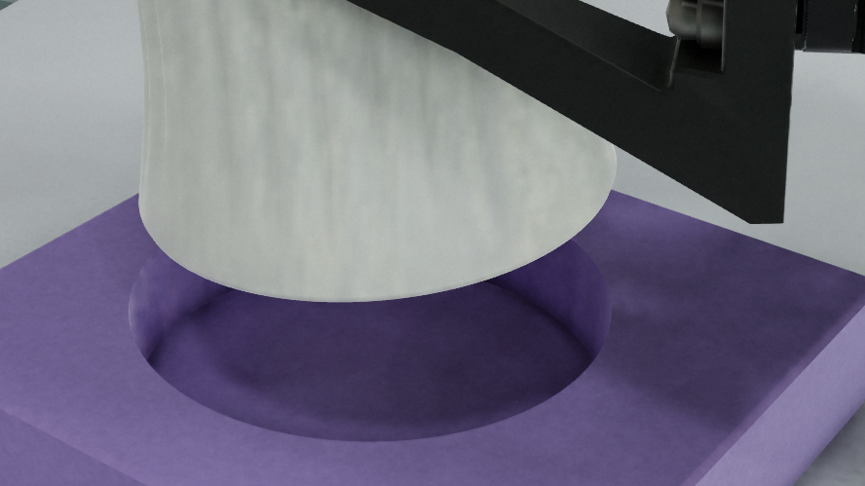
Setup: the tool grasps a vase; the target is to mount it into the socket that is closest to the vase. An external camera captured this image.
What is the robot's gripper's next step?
Tilt the vase's rear end 5.2° to the right, pivoting on its lower end. Move the vase 1 mm to the left and 4 mm toward the viewer. Then guide it straight in.
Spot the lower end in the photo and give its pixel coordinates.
(377, 178)
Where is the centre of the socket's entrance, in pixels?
(370, 295)
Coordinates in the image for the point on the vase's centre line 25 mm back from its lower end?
(363, 39)
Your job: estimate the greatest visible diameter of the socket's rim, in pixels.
483 px
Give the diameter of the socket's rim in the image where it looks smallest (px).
260 px
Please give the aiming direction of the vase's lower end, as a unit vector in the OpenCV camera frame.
[0.08, 0.86, 0.50]
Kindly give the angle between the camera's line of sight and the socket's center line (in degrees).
57.5°
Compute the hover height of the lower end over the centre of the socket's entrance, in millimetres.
20 mm
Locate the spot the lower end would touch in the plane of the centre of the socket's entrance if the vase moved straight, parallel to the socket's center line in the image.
(377, 282)
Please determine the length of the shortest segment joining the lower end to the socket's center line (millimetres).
4 mm
